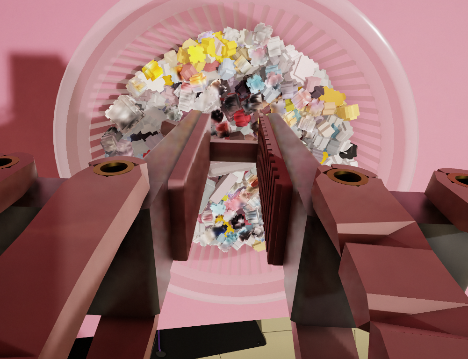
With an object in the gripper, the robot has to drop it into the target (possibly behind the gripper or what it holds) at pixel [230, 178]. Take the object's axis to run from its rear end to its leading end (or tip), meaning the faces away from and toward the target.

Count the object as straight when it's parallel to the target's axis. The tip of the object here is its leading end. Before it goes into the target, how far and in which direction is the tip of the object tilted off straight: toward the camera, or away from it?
8° away from the camera

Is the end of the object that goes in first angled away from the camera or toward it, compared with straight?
away

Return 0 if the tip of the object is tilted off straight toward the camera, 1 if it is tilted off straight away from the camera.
1

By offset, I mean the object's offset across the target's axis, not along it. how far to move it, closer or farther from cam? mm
farther, 19 mm
